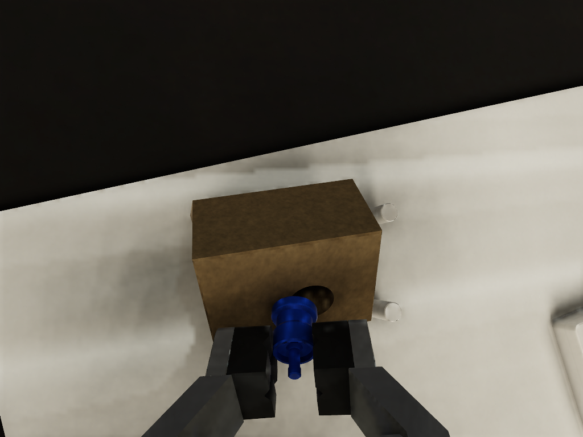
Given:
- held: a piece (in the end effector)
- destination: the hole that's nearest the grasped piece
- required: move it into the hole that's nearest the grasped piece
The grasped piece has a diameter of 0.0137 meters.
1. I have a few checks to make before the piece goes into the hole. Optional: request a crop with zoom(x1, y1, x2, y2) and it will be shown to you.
zoom(180, 250, 350, 420)
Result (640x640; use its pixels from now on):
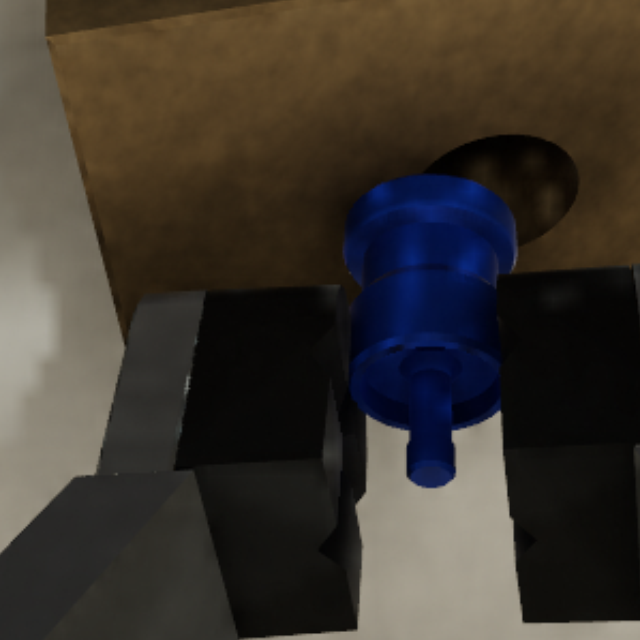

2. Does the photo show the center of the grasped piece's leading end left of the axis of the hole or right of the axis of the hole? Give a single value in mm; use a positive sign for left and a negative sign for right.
5.6

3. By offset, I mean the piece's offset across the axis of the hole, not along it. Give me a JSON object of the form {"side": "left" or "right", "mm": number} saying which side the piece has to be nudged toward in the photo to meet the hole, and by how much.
{"side": "right", "mm": 5.6}

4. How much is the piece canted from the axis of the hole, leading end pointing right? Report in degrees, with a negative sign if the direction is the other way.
11

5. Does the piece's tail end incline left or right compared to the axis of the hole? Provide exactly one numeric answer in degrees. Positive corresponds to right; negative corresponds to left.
-11
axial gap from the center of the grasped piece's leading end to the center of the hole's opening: 1.6 mm
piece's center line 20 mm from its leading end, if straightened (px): (483, 445)
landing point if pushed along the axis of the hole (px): (426, 210)
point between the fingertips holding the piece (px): (429, 325)
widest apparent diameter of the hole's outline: 176 px
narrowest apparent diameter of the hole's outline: 115 px
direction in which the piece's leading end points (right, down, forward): [0.00, -0.63, 0.77]
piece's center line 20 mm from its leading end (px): (430, 455)
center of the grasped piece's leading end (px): (430, 225)

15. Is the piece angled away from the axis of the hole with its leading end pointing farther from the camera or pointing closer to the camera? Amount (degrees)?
0 degrees
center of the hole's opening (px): (493, 196)
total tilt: 11 degrees
